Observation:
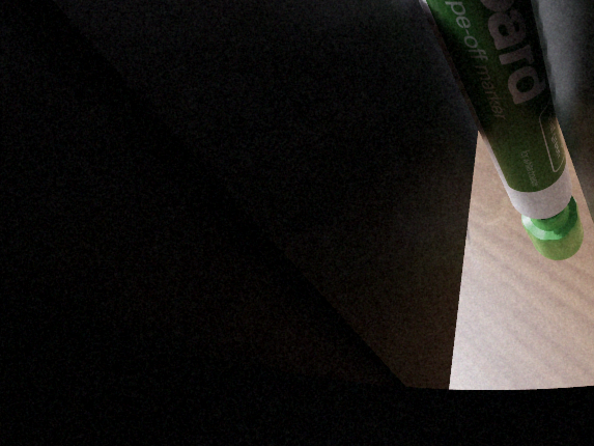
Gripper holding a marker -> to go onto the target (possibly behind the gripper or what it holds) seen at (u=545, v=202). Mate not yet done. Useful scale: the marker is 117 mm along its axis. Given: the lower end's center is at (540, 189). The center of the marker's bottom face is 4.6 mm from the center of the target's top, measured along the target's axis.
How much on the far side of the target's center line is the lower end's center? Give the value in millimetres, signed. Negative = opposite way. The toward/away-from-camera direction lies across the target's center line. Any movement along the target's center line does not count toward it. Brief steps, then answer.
Lower end at (540, 189), target at (545, 202)
Gap along the axis ≈ 4.6 mm
Pushed straight on, it lands at (543, 196)
Its miss has a component of 7.3 px away from the camera
Scale that way ≈ 3.54 px/mm
Offset = 7.3 / 3.54 = 2.1 mm
Final answer: +2.1

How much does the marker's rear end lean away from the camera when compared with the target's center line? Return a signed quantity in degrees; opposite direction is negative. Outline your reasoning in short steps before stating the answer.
If it were straight, the marker would be seen about 23° from end-on
It's seen about 31° from end-on
Its rear end leans 31 - 23 = 8° away from the camera, so its lower end points toward the camera
Final answer: +8

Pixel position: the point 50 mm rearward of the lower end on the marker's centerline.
(494, 52)

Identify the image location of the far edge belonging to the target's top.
(539, 185)

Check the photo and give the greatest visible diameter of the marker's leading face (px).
63 px

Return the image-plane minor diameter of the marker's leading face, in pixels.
57 px

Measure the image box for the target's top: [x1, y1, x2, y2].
[526, 184, 565, 222]
